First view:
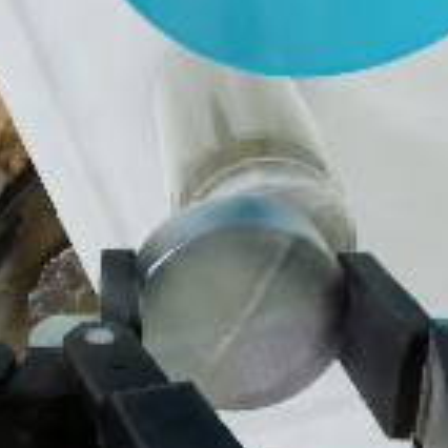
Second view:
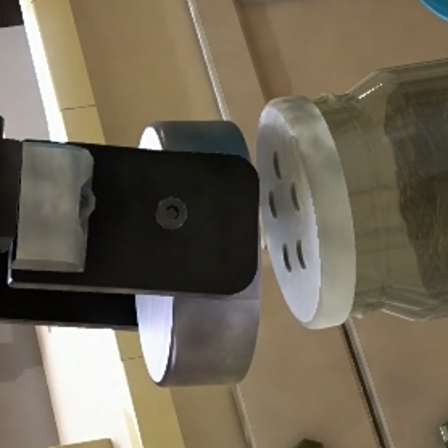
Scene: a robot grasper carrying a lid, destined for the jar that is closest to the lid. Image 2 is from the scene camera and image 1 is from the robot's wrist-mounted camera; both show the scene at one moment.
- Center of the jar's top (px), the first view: (271, 255)
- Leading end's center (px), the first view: (230, 288)
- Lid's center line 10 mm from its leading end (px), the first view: (237, 312)
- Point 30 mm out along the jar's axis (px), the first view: (300, 348)
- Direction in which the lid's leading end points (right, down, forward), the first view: [-0.02, -0.38, 0.92]
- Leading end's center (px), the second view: (234, 252)
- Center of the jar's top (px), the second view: (286, 215)
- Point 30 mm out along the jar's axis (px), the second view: (108, 246)
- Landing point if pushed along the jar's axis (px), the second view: (278, 244)
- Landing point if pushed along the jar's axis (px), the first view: (225, 267)

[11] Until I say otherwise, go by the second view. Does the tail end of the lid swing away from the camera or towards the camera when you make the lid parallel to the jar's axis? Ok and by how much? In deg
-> 0.4° towards

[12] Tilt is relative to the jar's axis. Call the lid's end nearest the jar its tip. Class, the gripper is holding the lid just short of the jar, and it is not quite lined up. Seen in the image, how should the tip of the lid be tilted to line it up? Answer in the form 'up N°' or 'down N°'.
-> up 8.5°

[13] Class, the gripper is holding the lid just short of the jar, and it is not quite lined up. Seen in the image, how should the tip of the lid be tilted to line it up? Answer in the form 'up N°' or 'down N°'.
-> up 8.5°

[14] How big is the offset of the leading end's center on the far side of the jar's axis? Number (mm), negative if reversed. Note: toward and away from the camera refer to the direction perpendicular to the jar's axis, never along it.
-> +9.5

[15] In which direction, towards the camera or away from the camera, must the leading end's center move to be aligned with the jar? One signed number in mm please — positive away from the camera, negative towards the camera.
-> -9.5

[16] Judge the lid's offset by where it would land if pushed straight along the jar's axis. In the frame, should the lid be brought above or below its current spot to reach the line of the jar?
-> Above

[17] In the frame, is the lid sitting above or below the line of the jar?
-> Below
